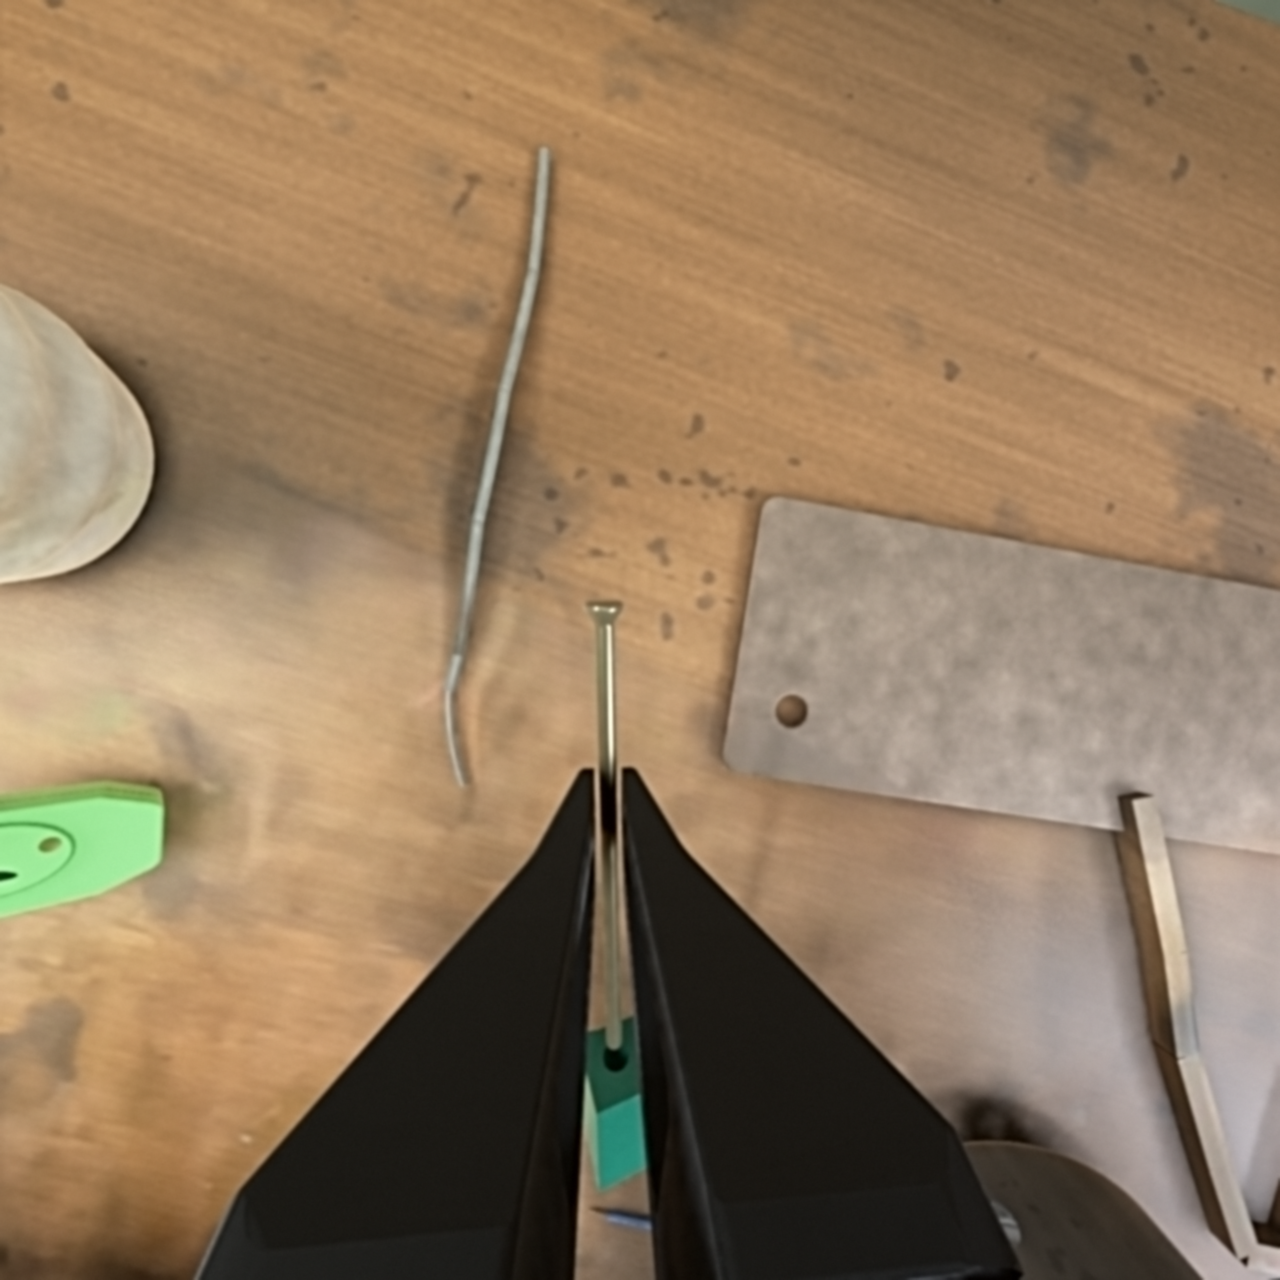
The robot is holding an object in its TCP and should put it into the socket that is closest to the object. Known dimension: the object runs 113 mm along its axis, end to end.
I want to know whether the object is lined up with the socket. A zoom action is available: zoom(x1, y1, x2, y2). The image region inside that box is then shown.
zoom(510, 940, 710, 1140)
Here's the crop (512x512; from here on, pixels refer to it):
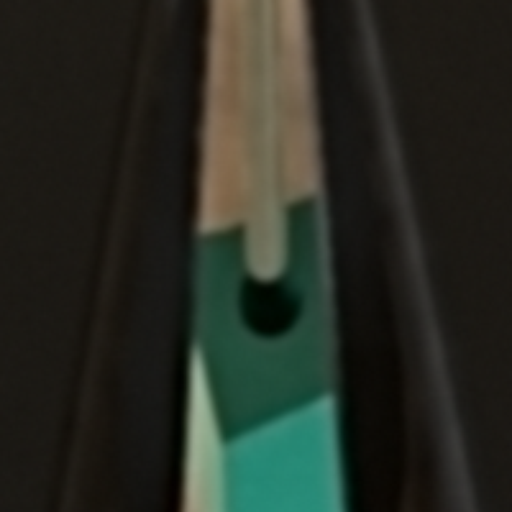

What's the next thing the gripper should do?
Swing the object's back end 2° closer to the camera, pivoting on its leading end. Move the object 2 mm farther from the camera. Then slide it straight in.
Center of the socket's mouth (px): x=271, y=298
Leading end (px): x=266, y=262
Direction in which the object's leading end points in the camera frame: [0.01, 0.97, 0.23]
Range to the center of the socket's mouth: 16.6 cm
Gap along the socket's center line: 8 mm
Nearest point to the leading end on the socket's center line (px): x=270, y=243
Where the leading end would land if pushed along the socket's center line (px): x=267, y=317
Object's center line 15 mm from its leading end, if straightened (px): x=264, y=148
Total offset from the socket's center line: 2 mm
